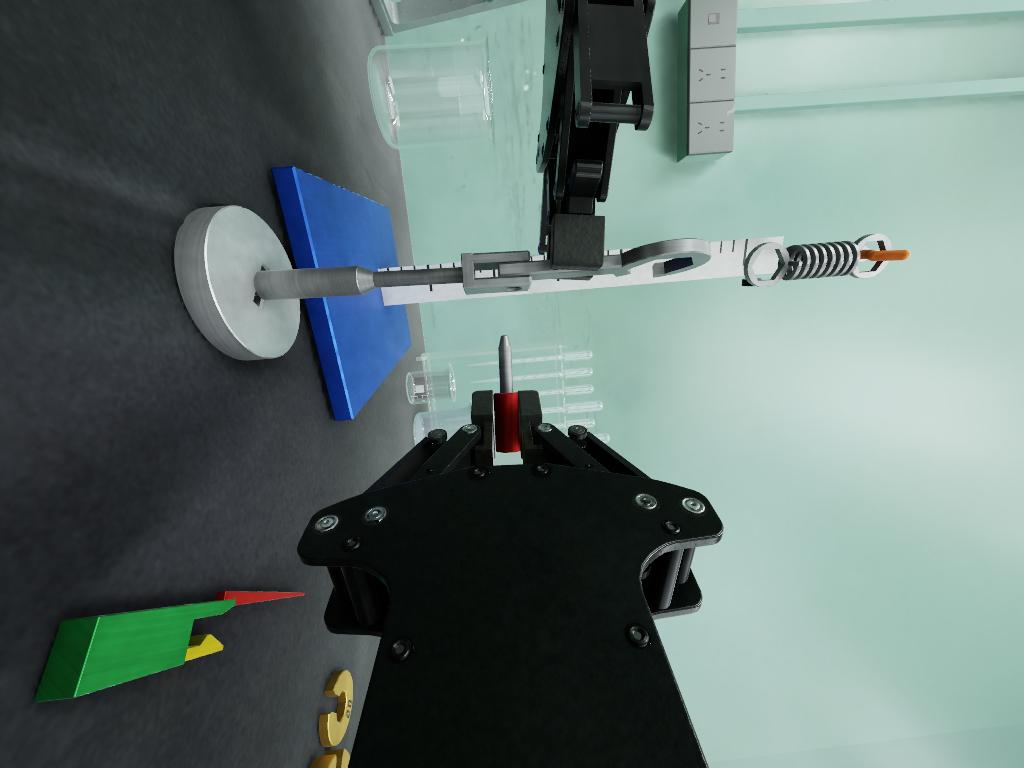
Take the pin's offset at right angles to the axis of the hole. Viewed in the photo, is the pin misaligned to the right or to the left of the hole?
Left
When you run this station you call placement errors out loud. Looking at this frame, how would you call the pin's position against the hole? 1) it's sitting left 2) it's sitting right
1
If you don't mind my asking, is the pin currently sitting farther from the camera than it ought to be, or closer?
closer
